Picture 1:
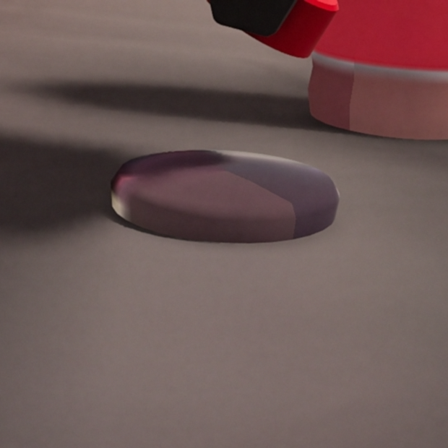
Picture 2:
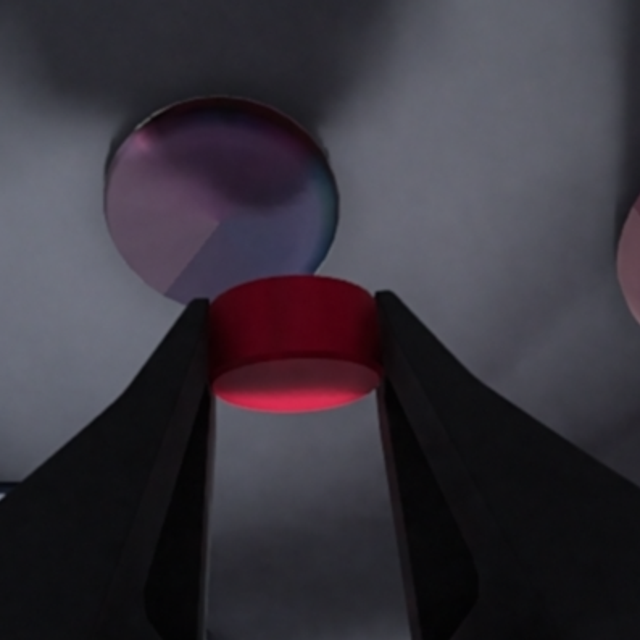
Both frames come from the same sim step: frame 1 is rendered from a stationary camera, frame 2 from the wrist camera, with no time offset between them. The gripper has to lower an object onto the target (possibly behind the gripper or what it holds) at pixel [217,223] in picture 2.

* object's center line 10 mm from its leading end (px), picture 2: x=295, y=366

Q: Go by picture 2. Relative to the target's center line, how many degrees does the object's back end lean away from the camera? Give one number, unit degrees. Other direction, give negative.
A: 27.3

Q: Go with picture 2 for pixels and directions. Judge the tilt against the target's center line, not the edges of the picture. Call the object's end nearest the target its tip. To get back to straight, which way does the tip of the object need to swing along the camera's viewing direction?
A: Away from the camera
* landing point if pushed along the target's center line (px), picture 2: x=287, y=223

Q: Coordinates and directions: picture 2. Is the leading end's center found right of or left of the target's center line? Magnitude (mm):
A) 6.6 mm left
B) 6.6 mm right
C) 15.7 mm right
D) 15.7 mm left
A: C

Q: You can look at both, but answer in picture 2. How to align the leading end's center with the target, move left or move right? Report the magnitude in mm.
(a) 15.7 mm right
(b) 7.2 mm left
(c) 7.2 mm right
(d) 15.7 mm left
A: d
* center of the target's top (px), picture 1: x=226, y=171

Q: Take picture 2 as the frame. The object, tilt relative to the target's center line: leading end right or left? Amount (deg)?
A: left, 2.7°

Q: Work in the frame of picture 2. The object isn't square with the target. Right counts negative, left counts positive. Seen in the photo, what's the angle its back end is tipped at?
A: -2.7°
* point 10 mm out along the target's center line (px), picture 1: x=228, y=130
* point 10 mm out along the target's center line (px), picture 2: x=214, y=246
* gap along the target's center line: 33.4 mm
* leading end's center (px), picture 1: x=257, y=22
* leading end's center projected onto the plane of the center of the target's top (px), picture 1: x=248, y=158
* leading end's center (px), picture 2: x=292, y=314
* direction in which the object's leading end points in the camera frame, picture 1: [-0.50, 0.75, 0.43]

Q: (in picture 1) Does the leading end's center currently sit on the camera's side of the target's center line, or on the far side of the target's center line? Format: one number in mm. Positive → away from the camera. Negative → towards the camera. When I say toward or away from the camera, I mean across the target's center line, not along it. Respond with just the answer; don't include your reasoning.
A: 14.8
